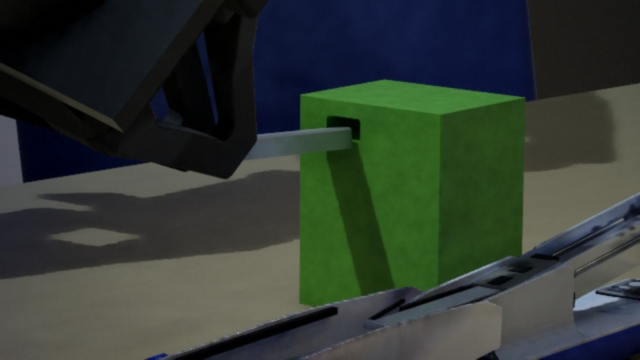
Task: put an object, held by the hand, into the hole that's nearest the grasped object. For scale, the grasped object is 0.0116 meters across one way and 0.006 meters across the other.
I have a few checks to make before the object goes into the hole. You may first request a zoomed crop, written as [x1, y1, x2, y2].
[230, 70, 380, 220]
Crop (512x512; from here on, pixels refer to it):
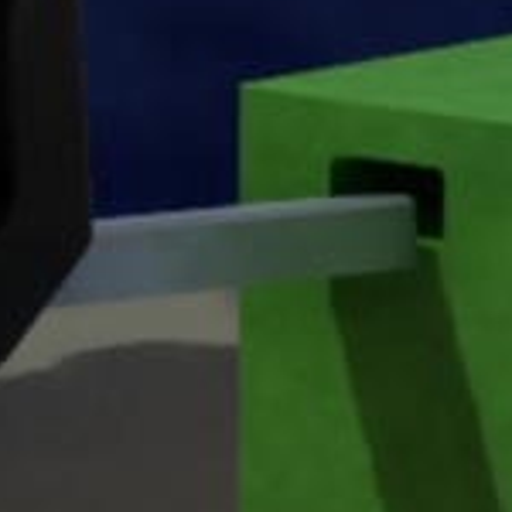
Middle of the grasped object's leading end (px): (362, 232)
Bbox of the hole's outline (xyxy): [329, 152, 445, 249]
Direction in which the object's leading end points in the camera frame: [0.64, -0.08, 0.76]
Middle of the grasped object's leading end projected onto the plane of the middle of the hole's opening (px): (371, 230)
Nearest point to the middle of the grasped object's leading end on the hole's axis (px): (377, 202)
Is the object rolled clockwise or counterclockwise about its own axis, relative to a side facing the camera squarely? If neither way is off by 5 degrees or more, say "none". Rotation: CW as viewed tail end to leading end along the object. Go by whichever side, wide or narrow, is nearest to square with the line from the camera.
none
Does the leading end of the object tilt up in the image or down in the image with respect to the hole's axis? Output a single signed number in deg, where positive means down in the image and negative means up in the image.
+3
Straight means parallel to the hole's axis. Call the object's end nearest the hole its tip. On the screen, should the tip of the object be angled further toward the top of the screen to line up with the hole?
Yes
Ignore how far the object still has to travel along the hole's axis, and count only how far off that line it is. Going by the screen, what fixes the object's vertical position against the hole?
Bring it higher
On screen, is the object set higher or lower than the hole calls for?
lower
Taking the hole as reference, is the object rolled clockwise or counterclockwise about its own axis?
Counterclockwise
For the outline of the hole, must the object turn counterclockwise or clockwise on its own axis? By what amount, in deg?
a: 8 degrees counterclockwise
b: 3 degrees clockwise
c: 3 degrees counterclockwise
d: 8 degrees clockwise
d
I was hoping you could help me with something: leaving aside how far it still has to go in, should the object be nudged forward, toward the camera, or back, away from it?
forward
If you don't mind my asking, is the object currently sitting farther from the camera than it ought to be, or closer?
farther
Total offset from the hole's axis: 3.2 mm
